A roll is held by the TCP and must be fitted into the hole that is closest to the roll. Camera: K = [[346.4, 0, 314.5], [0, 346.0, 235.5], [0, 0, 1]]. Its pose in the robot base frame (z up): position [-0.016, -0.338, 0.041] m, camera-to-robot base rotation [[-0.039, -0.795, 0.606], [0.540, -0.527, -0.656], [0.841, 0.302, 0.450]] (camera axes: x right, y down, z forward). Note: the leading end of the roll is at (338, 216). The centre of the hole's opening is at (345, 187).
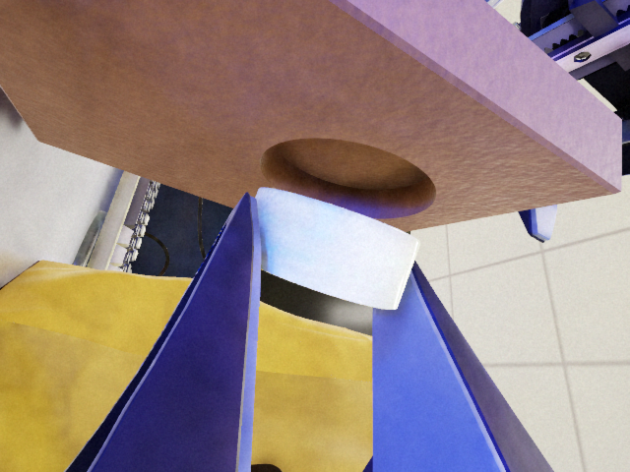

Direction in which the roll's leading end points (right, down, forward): [0.32, -0.95, 0.01]
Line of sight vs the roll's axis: 85°
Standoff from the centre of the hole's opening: 9 mm
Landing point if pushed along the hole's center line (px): (345, 186)
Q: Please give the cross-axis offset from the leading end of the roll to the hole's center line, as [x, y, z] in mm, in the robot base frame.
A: [0.3, -0.5, 0.4]
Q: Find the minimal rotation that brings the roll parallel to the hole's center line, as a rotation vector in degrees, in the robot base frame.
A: [0, 0, -14]
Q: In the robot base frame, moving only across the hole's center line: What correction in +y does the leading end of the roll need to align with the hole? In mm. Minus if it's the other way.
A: -1
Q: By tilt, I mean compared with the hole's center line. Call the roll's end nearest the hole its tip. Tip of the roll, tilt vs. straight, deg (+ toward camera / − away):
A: 12°
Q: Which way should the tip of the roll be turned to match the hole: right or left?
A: Left
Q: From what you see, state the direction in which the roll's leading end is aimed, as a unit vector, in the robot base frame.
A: [0.75, 0.67, -0.01]
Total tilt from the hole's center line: 14°
